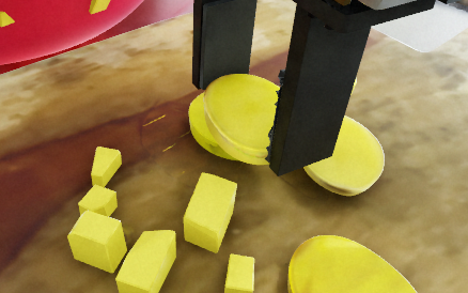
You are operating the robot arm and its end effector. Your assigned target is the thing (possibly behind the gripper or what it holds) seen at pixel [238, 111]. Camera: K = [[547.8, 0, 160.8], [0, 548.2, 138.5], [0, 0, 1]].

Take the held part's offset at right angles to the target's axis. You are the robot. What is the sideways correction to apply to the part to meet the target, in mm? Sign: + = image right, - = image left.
-6.4 mm
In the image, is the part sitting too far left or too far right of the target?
Right
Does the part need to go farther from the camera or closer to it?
Farther from the camera, by 33.9 mm.
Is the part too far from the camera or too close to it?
Too close to the camera, by 33.9 mm.
